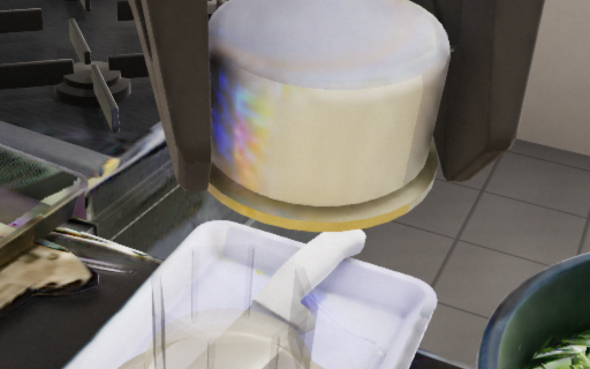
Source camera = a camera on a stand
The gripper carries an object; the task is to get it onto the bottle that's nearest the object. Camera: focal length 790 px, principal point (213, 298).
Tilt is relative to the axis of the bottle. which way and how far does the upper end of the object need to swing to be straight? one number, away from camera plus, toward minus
+6°
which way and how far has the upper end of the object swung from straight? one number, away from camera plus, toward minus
-6°
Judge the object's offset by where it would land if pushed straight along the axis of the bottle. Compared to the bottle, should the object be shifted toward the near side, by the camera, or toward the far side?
Toward the near side, 3.4 mm.
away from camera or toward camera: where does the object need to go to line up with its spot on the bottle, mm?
toward camera, 3.4 mm
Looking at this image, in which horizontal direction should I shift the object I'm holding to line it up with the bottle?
To the left.
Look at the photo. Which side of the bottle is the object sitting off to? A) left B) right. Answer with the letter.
B
